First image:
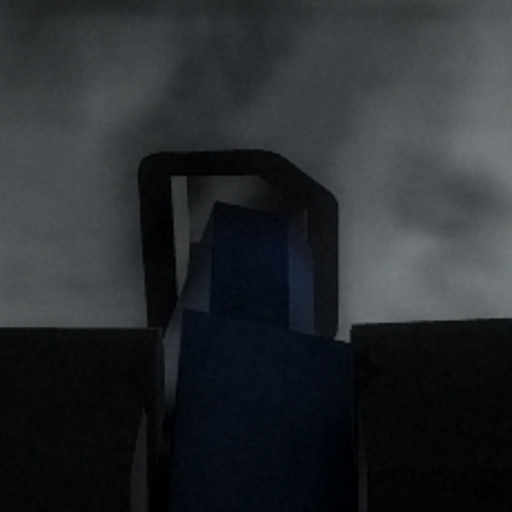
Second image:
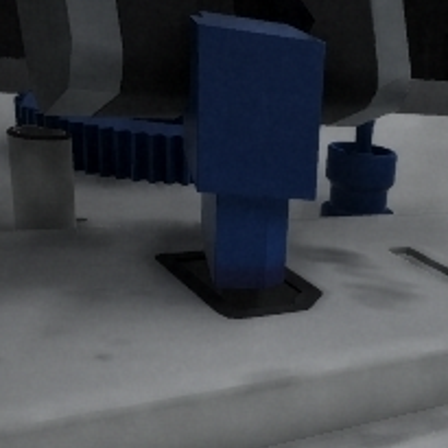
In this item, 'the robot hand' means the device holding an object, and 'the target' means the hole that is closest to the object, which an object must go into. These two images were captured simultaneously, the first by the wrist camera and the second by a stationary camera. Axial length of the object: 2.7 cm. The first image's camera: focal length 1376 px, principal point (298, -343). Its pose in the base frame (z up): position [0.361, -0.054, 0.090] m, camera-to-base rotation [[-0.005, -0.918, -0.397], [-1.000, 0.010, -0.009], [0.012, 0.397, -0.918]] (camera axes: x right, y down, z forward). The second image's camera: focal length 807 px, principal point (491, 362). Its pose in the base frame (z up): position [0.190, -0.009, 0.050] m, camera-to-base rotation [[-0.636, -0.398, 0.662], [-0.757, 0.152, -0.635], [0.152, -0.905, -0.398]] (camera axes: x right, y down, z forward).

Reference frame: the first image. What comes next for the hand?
It's lined up and straight, so slide it straight in.
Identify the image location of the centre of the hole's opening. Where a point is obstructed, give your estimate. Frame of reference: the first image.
(240, 270)
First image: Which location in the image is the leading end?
(234, 299)
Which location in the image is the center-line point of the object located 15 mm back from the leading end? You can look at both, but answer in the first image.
(227, 498)
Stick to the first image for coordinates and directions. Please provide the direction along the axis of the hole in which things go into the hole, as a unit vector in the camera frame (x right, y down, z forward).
[-0.01, -0.40, 0.92]
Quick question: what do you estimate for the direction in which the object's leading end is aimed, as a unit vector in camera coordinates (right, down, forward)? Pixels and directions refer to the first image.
[-0.01, -0.40, 0.91]
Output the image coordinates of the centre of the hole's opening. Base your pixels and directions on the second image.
(242, 279)
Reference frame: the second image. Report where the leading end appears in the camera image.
(241, 263)
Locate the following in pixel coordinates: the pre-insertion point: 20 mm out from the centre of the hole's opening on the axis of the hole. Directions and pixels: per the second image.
(248, 110)
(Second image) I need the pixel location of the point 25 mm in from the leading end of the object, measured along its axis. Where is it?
(249, 43)
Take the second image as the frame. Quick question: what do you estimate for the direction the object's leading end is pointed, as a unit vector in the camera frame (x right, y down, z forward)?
[-0.16, 0.90, 0.40]
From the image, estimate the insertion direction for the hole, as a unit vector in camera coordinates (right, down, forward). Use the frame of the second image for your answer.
[-0.15, 0.90, 0.40]
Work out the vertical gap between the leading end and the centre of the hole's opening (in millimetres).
2 mm
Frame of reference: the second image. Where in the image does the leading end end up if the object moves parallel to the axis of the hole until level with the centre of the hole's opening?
(241, 280)
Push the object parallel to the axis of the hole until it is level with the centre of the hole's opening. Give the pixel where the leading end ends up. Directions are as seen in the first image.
(235, 275)
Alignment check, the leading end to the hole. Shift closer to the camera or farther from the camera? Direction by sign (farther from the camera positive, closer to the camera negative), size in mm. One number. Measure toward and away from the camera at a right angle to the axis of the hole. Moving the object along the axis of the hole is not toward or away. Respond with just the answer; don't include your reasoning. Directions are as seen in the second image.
1
